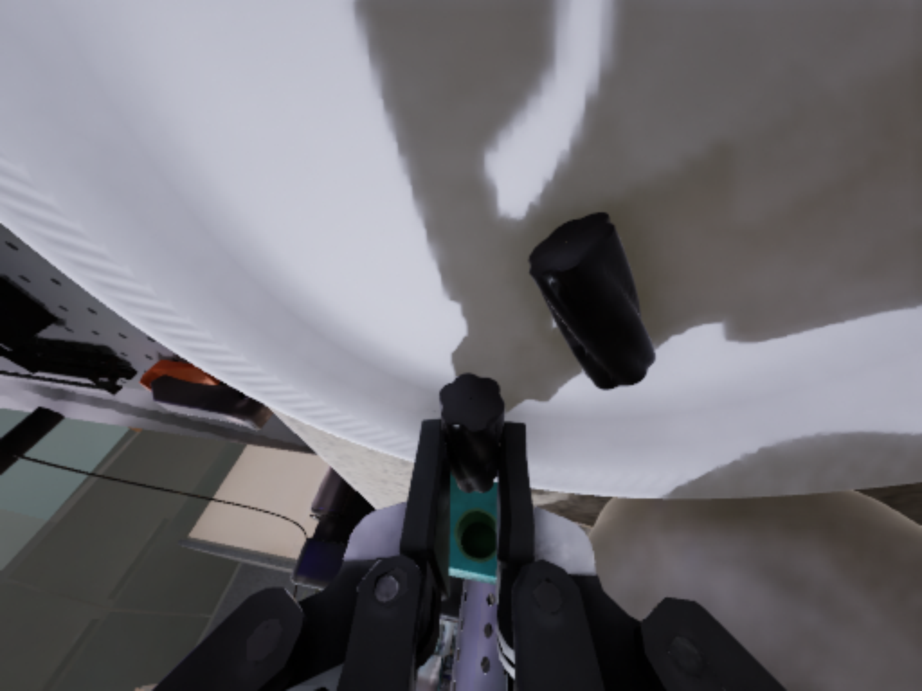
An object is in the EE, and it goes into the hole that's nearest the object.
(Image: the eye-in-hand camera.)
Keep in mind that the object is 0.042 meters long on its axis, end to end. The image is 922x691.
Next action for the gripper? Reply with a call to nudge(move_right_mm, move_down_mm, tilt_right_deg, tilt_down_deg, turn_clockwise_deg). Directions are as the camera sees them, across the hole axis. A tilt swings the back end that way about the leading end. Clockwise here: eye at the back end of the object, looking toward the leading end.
nudge(-0.9, 9.6, -1, 2, 0)
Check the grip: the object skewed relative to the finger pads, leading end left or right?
Right
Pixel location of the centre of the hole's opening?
(478, 533)
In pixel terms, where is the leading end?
(474, 470)
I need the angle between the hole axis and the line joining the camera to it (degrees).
12°
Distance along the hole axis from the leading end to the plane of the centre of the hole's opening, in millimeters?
Hard to tell from nearly end-on: roughly 37 to 53 mm. A look from the side would help.
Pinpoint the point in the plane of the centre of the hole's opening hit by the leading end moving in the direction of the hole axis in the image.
(479, 508)
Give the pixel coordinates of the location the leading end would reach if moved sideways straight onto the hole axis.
(472, 502)
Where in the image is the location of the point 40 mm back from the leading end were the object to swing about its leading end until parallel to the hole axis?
(465, 406)
